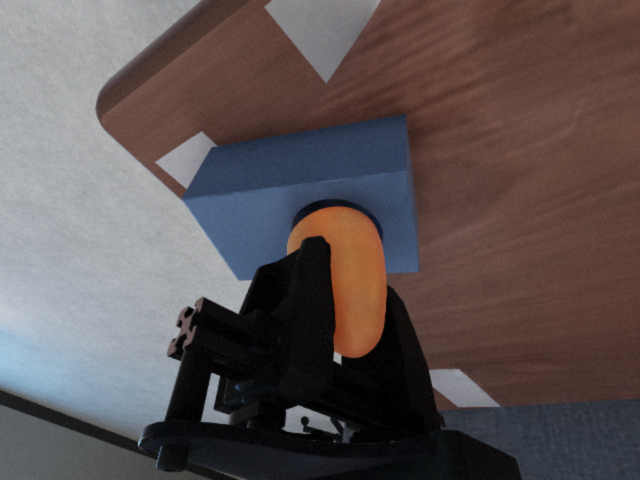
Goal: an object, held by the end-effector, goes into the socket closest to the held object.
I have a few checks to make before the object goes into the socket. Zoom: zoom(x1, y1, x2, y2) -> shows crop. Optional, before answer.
zoom(180, 140, 440, 400)
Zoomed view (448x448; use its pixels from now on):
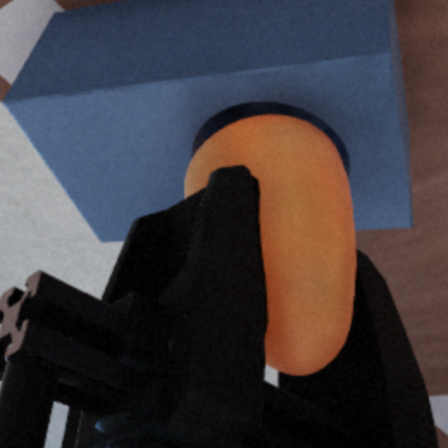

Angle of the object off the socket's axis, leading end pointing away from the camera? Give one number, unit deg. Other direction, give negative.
8

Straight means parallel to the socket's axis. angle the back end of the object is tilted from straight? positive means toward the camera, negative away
+8°

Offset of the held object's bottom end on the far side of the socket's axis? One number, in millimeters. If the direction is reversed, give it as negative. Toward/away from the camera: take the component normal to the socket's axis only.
-4.7

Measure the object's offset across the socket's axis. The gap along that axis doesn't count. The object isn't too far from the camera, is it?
No, it isn't.

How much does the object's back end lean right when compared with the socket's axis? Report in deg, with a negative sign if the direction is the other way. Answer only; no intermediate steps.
14

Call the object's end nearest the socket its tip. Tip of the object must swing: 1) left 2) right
2

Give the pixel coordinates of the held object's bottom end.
[263, 178]

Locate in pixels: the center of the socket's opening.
[270, 163]

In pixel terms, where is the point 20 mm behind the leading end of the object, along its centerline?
[278, 245]

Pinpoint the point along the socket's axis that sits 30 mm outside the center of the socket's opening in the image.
[254, 269]

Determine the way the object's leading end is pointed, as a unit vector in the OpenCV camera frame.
[-0.12, -0.65, 0.75]

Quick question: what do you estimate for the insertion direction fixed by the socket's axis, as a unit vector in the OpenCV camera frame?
[0.14, -0.74, 0.66]

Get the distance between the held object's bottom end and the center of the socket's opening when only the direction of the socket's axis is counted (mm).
9.3

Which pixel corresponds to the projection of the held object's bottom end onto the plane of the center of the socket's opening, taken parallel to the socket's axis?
[268, 149]

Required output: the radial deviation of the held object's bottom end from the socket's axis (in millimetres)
4.8
